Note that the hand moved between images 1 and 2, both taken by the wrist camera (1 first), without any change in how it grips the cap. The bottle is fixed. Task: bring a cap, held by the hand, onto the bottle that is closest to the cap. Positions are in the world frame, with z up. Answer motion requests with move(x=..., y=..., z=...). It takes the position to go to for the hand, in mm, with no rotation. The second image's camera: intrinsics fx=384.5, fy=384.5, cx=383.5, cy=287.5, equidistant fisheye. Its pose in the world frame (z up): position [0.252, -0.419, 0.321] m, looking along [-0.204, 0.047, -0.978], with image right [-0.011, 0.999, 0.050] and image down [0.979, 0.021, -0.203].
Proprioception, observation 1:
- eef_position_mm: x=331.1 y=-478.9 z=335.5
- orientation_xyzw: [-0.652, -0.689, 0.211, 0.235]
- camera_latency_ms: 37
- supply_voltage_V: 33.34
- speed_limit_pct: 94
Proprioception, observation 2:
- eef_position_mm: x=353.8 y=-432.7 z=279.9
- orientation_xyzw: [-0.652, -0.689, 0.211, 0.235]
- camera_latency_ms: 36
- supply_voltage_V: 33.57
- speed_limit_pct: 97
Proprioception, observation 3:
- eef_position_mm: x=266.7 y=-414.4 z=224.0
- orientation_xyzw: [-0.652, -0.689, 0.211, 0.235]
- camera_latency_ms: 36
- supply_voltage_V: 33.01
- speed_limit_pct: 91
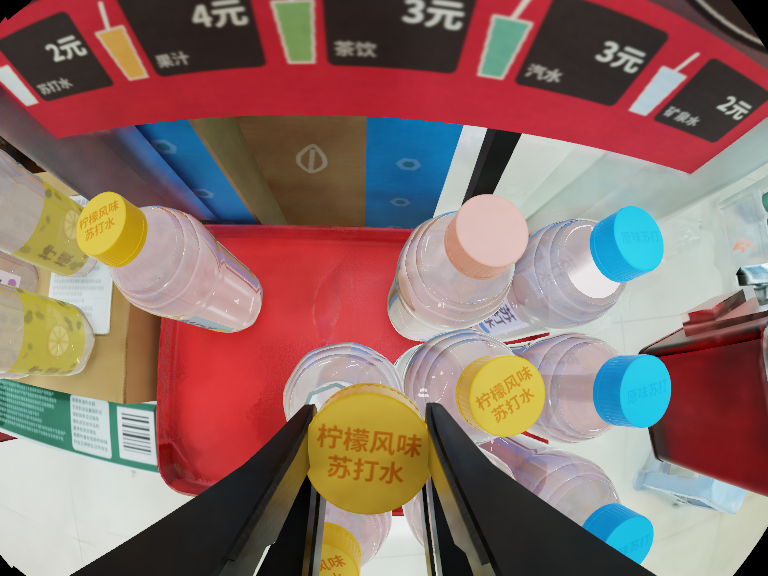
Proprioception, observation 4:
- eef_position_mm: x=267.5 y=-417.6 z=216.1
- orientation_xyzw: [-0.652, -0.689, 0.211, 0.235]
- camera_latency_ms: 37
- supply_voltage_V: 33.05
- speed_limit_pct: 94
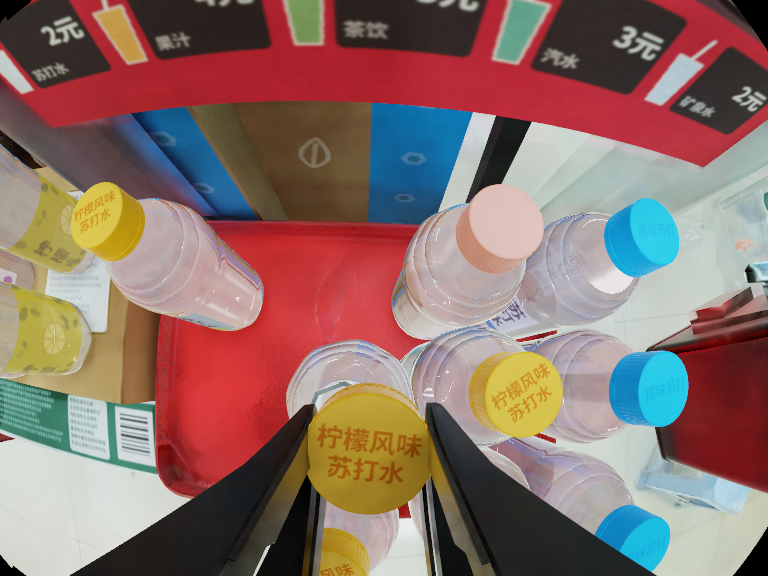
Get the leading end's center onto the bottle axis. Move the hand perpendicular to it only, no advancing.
move(x=265.4, y=-425.5, z=216.1)
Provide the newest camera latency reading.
37 ms
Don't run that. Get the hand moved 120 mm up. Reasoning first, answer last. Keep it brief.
Now at x=267.5 y=-417.6 z=216.1
Move by x=0.0 y=0.0 z=120.0
x: 267.5 + 0.0 = 267.5
y: -417.6 + 0.0 = -417.6
z: 216.1 + 120.0 = 336.1
=> move(x=267.5, y=-417.6, z=336.1)
